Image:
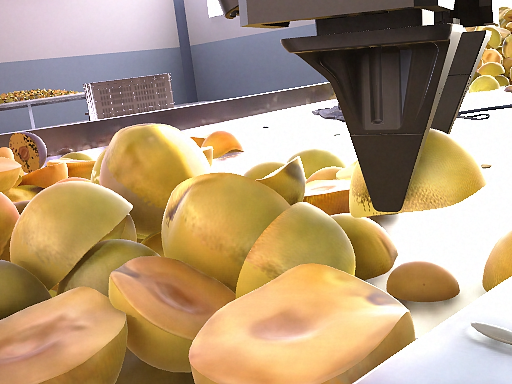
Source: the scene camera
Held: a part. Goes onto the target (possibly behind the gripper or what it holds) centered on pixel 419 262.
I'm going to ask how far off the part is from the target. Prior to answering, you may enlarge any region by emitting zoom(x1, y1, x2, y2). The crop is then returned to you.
zoom(322, 120, 512, 310)
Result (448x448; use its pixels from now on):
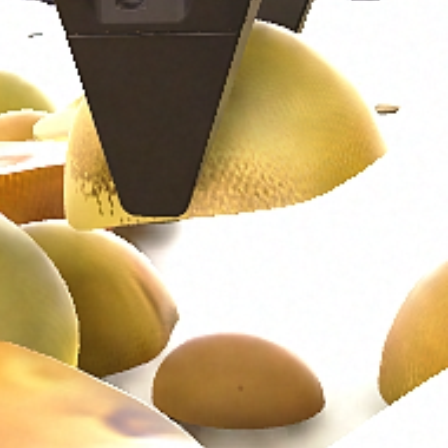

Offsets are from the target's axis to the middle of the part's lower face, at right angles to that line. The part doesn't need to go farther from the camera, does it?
Yes, it does.

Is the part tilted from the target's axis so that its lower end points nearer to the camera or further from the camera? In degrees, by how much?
3° nearer

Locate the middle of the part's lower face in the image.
(222, 188)

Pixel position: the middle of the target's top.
(230, 335)

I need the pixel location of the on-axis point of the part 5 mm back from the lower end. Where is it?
(217, 162)

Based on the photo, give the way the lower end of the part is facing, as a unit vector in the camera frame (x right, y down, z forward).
[0.22, 0.97, 0.13]

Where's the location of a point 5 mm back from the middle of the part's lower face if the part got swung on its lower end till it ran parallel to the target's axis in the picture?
(220, 162)

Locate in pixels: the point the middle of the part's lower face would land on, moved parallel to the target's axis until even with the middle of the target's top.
(233, 349)
